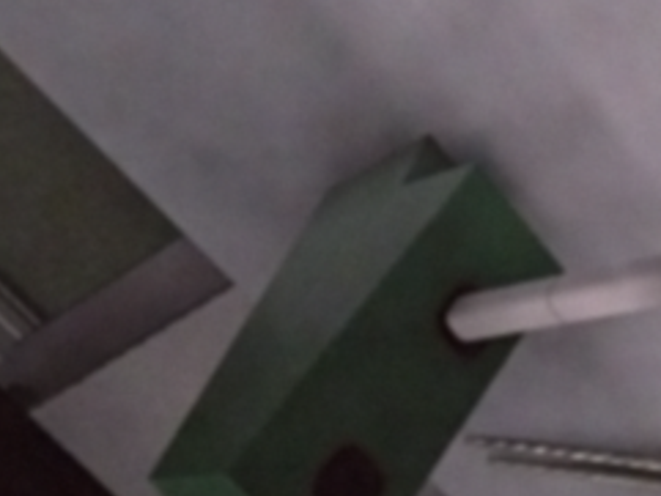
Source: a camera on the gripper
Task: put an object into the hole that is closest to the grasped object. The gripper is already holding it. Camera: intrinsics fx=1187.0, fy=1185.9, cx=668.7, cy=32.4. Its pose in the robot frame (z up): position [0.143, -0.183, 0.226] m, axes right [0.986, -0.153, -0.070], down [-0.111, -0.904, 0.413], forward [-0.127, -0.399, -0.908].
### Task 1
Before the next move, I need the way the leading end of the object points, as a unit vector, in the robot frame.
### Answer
[-0.85, -0.37, -0.38]
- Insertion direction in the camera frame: [-0.73, 0.27, 0.63]

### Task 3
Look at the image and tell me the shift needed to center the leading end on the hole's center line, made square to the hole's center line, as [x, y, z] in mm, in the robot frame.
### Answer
[2.4, -2.3, -2.6]

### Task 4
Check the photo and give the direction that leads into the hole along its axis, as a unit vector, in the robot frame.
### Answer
[-0.83, -0.39, -0.41]
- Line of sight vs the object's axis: 40 degrees

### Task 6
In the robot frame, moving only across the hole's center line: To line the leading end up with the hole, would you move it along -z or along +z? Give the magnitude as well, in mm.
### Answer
2.6 mm -z

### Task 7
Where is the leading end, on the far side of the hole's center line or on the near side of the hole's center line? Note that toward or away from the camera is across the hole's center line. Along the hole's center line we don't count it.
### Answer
Near side

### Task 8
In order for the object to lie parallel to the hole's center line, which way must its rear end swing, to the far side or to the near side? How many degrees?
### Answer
2 degrees to the near side

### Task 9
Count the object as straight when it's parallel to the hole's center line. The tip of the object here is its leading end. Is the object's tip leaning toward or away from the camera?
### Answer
It's leaning toward the camera.
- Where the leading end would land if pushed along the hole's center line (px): (449, 321)
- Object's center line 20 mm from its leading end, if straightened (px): (534, 304)
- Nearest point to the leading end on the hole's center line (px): (480, 319)

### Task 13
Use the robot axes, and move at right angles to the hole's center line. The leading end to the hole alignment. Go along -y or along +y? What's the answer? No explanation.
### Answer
-y
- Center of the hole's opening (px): (467, 321)
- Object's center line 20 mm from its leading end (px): (538, 304)
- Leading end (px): (462, 318)
